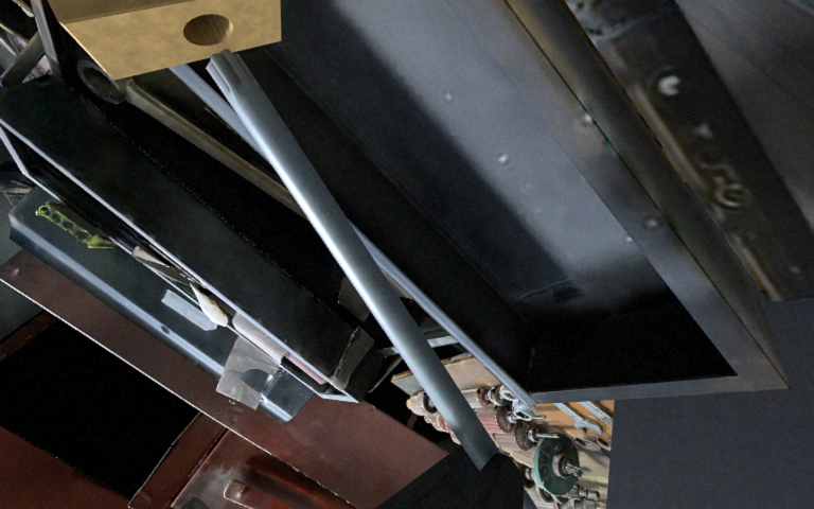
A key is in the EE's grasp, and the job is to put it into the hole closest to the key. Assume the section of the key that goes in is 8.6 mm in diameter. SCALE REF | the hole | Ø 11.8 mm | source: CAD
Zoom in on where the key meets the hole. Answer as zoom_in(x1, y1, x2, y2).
zoom_in(150, 0, 340, 190)
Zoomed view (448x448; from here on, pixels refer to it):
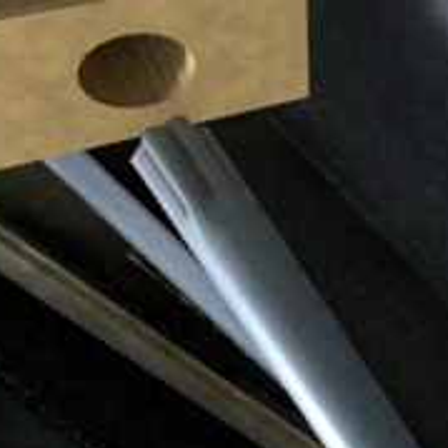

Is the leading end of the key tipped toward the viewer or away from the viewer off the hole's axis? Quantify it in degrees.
Toward, 1 degree

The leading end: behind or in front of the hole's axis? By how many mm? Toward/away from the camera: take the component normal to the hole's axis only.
In front, 1.9 mm

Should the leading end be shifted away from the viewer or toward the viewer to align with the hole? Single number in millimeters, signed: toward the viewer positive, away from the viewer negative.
-1.9

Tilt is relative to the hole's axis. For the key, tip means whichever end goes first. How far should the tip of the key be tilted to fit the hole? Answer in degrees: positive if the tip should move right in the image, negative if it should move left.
+9°

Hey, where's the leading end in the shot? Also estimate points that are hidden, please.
(166, 138)

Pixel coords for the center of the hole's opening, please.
(137, 72)

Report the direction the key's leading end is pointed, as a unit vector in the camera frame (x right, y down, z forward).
[-0.53, -0.83, -0.16]

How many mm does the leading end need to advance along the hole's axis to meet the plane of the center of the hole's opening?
8.2 mm

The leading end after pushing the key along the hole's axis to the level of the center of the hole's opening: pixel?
(130, 62)

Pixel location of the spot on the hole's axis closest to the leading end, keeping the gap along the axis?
(173, 147)
